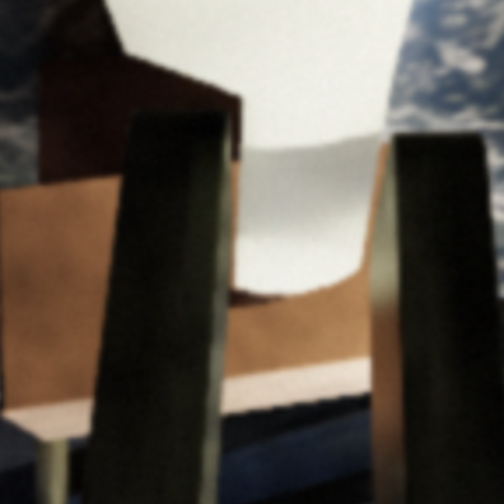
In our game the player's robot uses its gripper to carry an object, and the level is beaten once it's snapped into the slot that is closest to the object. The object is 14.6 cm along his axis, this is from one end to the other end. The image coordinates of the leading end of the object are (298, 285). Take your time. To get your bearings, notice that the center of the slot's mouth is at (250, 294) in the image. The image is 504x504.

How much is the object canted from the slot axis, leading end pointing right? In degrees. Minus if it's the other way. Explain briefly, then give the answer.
Leading end at (298, 285)
50 mm back along its center line: (295, 167)
If it were straight, that would be at (335, 166)
The difference has a component of 39.4 px left
At about 13.72 px/mm, that's 39.4 / 13.72 = 2.9 mm
Its back end leans asin(2.9 / 50) = 3° that way, so its leading end points right
Final answer: 3

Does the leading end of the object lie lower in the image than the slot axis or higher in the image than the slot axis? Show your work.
Leading end at (298, 285), slot at (250, 294)
Gap along the axis ≈ 15.1 mm
Pushed straight in, it lands at (291, 308)
Its miss has a component of 12.9 px toward the bottom of the picture
Scale that way ≈ 8.85 px/mm
Offset = 12.9 / 8.85 = 1.5 mm
Final answer: lower

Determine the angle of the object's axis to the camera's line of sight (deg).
10°

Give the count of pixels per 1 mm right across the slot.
8.6

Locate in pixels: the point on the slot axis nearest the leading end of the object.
(253, 271)
